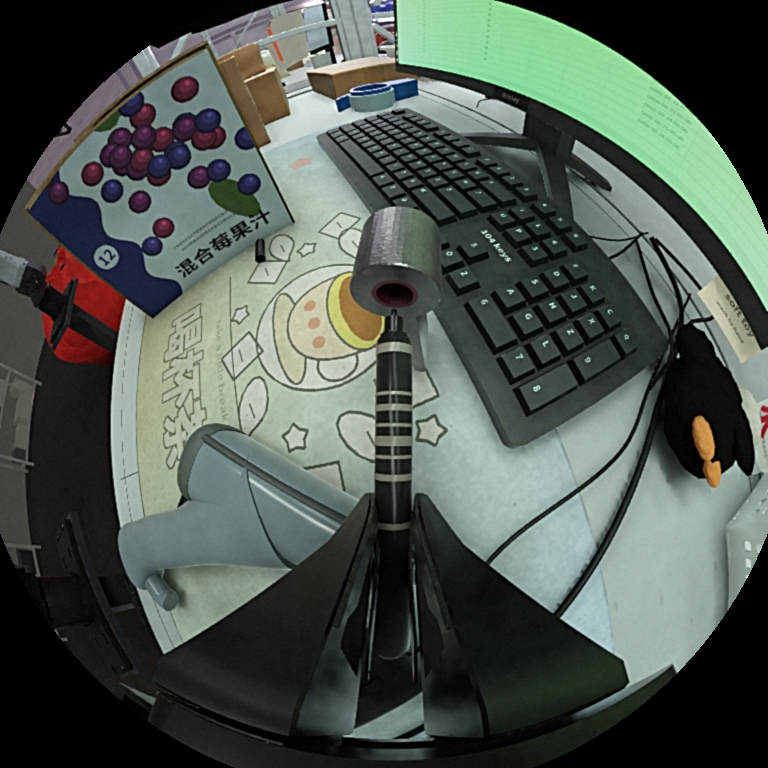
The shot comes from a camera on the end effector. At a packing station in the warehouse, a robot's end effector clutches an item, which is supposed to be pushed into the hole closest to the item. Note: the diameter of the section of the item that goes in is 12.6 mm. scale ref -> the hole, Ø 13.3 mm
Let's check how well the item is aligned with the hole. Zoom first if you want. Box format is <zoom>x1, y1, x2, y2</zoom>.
<zoom>300, 260, 510, 470</zoom>
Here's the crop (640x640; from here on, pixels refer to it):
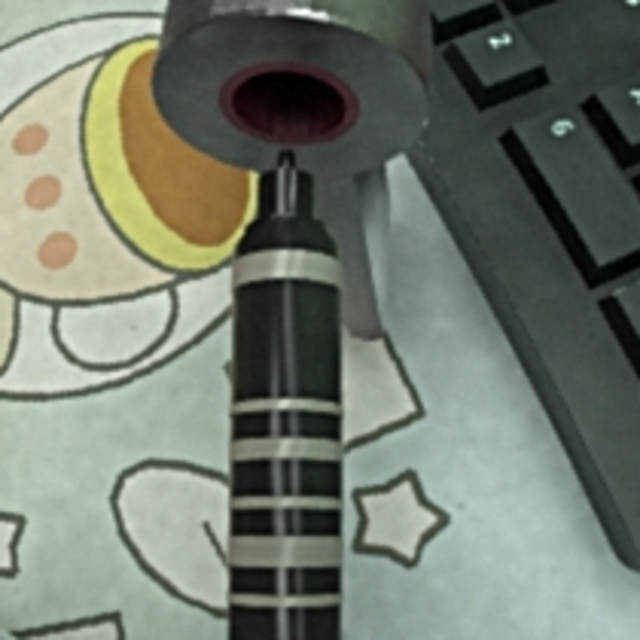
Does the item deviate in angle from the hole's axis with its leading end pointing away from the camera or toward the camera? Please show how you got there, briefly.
If it were straight, the item would be seen about 57° from end-on
It's seen about 64° from end-on
Its back end leans 64 - 57 = 7° away from the camera, so its leading end points toward the camera
=> toward
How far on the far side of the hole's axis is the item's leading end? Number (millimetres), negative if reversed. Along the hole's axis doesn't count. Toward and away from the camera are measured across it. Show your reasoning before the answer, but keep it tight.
Leading end at (286, 148), hole at (289, 106)
Gap along the axis ≈ 2.7 mm
Pushed straight in, it lands at (288, 130)
Its miss has a component of 23.5 px away from the camera
Scale that way ≈ 4.84 px/mm
Offset = 23.5 / 4.84 = 4.9 mm
=> 4.9
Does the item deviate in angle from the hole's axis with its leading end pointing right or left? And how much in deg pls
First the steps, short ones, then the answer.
Leading end at (286, 148)
50 mm back along its center line: (285, 582)
If it were straight, that would be at (238, 578)
The difference has a component of 48.0 px right
At about 9.66 px/mm, that's 48.0 / 9.66 = 5.0 mm
Its back end leans asin(5.0 / 50) = 6° that way, so its leading end points left
=> left, 6°
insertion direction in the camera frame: [0.11, -0.94, 0.31]
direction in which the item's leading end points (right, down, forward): [0.01, -0.98, 0.18]
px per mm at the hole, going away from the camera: 5.0
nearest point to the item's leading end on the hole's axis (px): (286, 125)
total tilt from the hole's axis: 9°
